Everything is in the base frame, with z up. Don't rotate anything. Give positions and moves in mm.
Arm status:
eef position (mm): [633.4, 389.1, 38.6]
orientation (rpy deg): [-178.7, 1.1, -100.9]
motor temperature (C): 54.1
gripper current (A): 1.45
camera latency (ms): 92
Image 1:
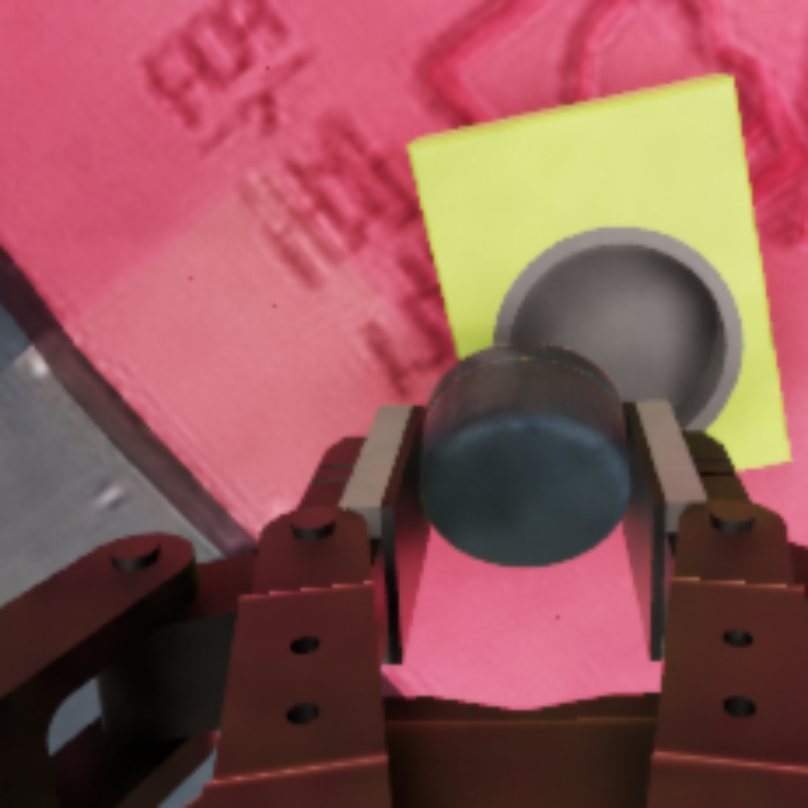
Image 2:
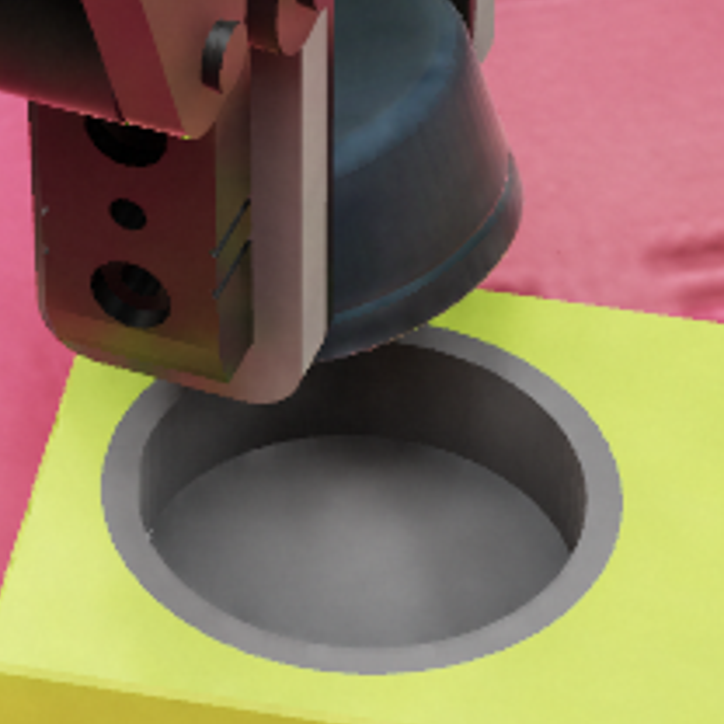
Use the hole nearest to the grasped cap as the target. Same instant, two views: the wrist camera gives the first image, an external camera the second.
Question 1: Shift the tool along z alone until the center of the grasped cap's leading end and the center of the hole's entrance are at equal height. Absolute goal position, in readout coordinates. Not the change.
[633.4, 389.1, 28.3]
